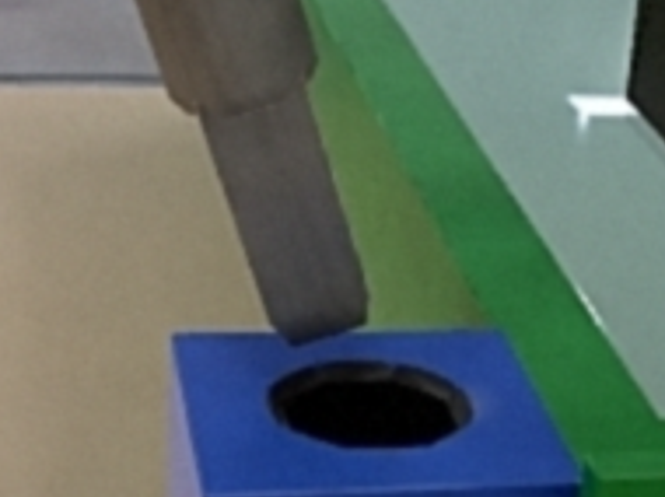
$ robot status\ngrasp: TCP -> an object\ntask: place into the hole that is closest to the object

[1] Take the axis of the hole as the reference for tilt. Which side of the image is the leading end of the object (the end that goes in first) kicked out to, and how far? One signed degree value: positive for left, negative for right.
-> -18°
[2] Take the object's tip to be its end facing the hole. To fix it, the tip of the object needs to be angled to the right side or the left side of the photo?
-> It needs to be angled to the left side.
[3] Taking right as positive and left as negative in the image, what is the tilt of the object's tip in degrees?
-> 18°
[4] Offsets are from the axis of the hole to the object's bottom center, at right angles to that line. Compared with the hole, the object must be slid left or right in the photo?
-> Right
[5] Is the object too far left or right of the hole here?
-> left
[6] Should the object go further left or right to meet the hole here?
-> right
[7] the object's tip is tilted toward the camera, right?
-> no
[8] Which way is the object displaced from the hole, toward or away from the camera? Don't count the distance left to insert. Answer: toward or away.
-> away
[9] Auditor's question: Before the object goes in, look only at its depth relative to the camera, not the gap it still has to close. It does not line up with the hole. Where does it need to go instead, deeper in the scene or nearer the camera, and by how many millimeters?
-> Nearer the camera, 5.6 mm
